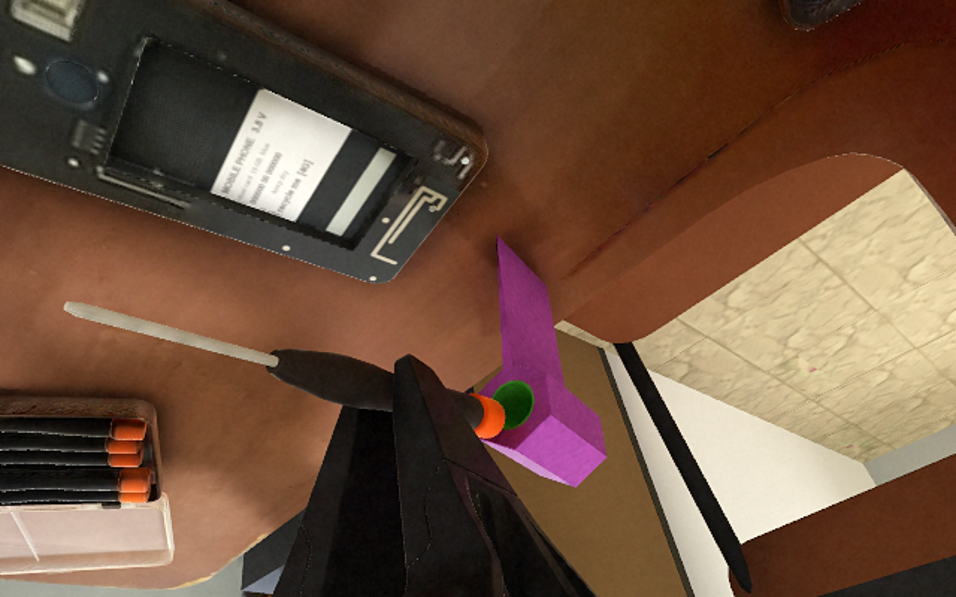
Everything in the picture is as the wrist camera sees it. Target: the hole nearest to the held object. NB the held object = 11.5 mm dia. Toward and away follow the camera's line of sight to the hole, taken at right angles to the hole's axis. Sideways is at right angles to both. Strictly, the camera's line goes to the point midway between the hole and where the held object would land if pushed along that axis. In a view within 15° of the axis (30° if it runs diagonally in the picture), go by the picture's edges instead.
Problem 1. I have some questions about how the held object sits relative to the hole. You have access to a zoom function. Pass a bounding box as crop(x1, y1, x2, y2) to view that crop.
crop(410, 360, 560, 510)
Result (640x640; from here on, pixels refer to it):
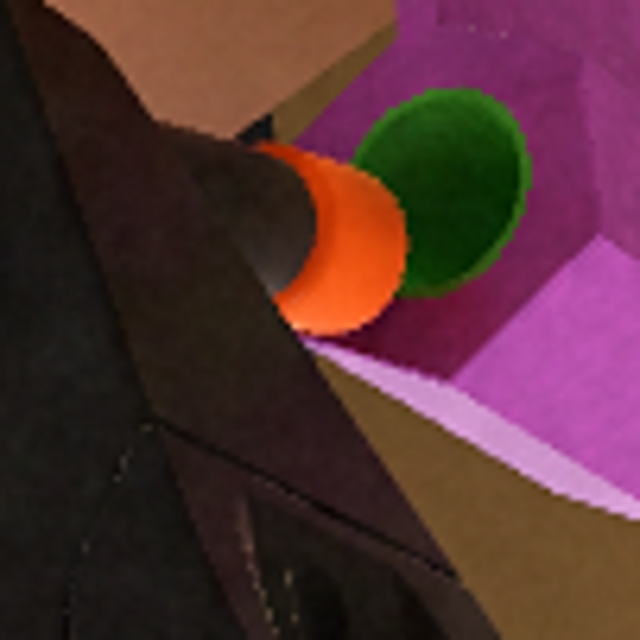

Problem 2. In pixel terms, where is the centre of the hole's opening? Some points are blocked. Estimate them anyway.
[432, 191]

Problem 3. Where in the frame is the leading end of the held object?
[340, 250]

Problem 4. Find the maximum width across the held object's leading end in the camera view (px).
170 px

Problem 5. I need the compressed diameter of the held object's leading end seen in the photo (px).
146 px

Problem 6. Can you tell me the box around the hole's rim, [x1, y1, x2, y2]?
[346, 96, 521, 288]

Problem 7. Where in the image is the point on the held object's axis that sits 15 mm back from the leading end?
[231, 222]

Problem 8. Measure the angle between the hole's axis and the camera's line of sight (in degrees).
38.0°

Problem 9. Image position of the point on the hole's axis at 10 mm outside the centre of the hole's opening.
[356, 138]

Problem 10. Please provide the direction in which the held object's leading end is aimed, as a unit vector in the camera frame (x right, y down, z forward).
[0.48, 0.28, 0.83]

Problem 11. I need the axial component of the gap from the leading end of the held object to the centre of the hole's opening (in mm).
3.4 mm

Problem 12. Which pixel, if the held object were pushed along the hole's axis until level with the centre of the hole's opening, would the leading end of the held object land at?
[365, 267]

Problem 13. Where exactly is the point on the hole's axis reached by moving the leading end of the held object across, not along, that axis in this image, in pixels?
[407, 173]

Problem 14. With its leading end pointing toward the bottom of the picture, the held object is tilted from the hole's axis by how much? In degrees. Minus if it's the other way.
-8.2

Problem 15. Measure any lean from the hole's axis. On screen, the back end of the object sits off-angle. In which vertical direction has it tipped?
Down

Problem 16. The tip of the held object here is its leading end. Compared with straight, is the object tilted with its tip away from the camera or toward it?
It's tilted with its tip away from the camera.

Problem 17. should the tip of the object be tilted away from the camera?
no

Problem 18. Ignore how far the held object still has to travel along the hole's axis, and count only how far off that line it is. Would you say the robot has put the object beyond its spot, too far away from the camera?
Yes

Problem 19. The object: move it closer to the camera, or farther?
Closer
